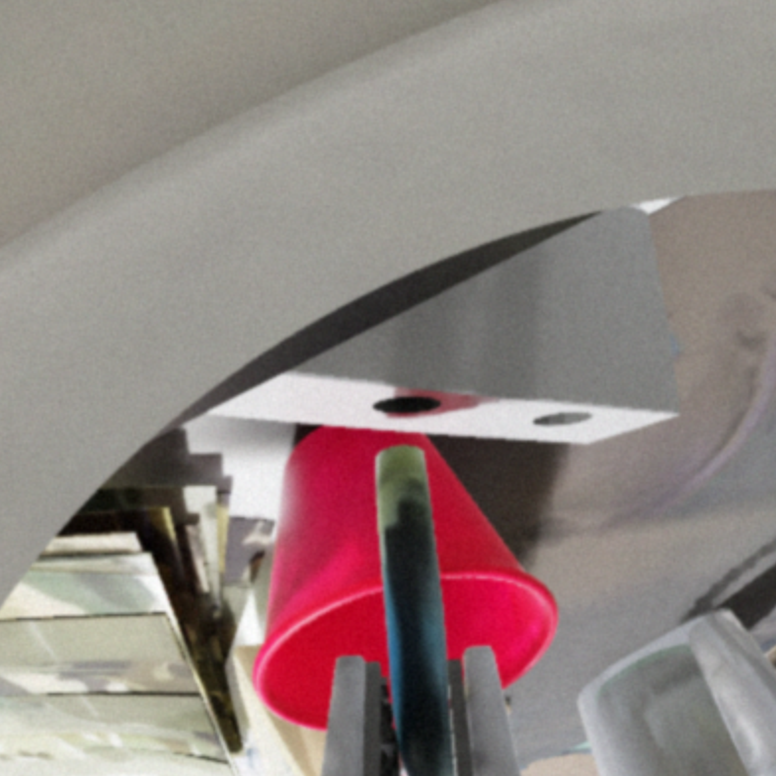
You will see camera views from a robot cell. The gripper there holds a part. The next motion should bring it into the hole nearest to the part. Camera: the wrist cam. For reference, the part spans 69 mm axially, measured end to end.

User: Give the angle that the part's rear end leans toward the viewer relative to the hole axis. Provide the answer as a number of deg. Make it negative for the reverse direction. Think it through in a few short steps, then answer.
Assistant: If it were straight, the part would be seen about 80° from end-on
It's seen about 63° from end-on
Its rear end leans 80 - 63 = 17° toward the viewer, so its leading end points away from the viewer
So: 17
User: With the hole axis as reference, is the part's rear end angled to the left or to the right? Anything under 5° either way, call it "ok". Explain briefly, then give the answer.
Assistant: Leading end at (399, 456)
50 mm back along its center line: (424, 726)
If it were straight, that would be at (406, 722)
The difference has a component of 17.3 px to the right
At about 5.87 px/mm, that's 17.3 / 5.87 = 2.9 mm
Its rear end leans asin(2.9 / 50) = 3° that way, so its leading end points to the left
So: ok
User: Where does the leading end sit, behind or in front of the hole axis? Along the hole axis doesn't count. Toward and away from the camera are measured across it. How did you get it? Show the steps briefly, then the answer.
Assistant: Leading end at (399, 456), hole at (406, 405)
Gap along the axis ≈ 8.6 mm
Pushed straight in, it lands at (398, 412)
Its miss has a component of 6.6 px away from the viewer
Scale that way ≈ 1.27 px/mm
Offset = 6.6 / 1.27 = 5.2 mm
So: behind
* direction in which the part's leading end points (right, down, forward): [-0.07, -0.80, 0.59]
